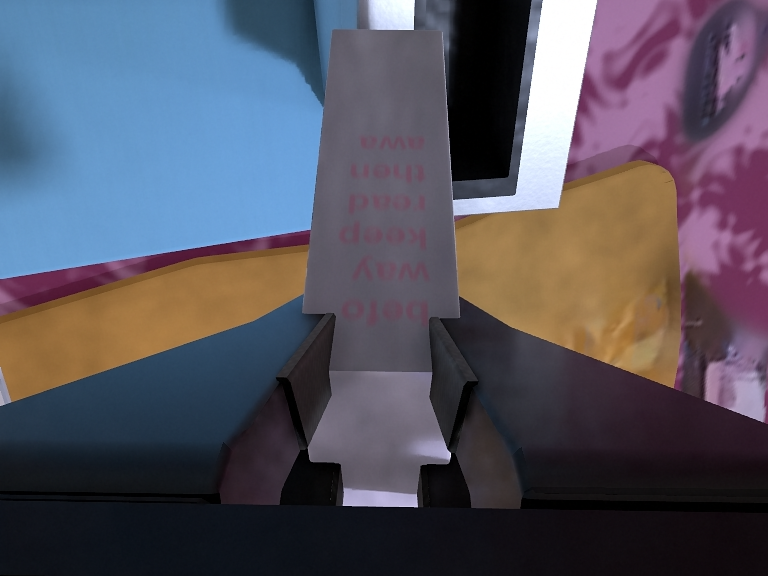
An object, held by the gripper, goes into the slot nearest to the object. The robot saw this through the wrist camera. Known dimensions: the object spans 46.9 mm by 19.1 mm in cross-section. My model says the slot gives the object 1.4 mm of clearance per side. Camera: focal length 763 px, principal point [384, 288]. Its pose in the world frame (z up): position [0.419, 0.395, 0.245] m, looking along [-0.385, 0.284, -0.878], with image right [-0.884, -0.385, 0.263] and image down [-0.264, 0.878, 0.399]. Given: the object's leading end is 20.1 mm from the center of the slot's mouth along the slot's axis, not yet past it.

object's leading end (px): [386, 136]
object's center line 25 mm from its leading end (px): [384, 228]
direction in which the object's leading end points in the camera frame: [0.01, -0.77, 0.64]
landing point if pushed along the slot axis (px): [374, 88]
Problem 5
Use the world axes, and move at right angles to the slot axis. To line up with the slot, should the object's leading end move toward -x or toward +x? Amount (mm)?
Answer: 19.4 mm -x
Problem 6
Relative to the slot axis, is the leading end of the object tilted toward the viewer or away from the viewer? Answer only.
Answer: toward
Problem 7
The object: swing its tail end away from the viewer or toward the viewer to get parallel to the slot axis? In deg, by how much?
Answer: 5° toward
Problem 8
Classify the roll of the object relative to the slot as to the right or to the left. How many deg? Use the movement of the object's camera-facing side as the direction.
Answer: 0°
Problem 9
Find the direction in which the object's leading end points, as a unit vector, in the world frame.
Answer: [-0.06, -0.50, -0.86]
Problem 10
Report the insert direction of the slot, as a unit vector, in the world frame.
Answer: [0.00, -0.32, -0.95]
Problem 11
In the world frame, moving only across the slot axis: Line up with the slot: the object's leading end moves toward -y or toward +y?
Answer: -y
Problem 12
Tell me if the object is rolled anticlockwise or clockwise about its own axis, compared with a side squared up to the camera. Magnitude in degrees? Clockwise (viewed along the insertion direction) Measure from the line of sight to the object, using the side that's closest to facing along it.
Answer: 1° anticlockwise
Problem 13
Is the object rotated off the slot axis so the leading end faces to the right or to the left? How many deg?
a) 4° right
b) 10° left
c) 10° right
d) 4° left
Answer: c
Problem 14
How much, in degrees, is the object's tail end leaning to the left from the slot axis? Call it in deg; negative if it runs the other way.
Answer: +10
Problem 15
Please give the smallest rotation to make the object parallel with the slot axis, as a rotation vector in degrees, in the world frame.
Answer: [11, -3, 1]
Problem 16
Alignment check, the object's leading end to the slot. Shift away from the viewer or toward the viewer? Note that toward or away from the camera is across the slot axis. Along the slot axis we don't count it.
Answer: away
